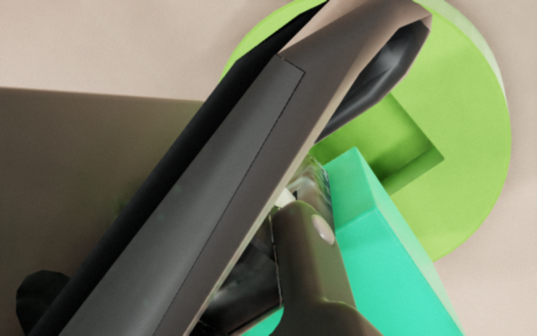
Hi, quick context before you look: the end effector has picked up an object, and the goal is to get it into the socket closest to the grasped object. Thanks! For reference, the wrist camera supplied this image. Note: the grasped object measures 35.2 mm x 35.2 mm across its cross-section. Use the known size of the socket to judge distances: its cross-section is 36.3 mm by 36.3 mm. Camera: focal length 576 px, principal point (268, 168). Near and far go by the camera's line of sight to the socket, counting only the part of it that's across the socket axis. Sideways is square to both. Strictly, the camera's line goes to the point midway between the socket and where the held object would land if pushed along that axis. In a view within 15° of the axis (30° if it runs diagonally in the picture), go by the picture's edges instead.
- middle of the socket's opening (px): (348, 145)
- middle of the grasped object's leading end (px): (331, 242)
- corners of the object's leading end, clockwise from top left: (229, 223), (355, 145), (432, 261), (310, 328)
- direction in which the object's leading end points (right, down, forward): [0.04, -0.33, 0.94]
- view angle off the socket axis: 21.8°
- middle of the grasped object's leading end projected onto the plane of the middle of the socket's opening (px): (352, 196)
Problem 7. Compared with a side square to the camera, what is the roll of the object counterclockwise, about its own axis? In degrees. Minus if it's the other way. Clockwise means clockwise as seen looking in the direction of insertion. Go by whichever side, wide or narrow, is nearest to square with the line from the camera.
25.6
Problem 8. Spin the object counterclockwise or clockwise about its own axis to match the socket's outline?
counterclockwise
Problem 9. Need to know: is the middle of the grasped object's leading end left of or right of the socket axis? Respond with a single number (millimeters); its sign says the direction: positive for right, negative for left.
7.6
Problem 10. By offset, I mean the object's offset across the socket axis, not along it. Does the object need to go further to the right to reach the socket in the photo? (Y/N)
N
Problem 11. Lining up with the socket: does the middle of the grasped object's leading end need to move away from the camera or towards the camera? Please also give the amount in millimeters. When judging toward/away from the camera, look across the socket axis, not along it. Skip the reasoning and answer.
towards, 13.2 mm
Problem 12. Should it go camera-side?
Yes.
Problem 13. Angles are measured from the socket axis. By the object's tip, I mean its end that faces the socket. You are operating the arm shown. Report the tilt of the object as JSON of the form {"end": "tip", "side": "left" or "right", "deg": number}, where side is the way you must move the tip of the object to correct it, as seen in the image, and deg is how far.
{"end": "tip", "side": "right", "deg": 13.8}
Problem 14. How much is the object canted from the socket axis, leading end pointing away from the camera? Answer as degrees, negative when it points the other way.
8.7
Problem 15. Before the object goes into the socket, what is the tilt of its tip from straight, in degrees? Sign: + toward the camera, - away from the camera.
-8.7°
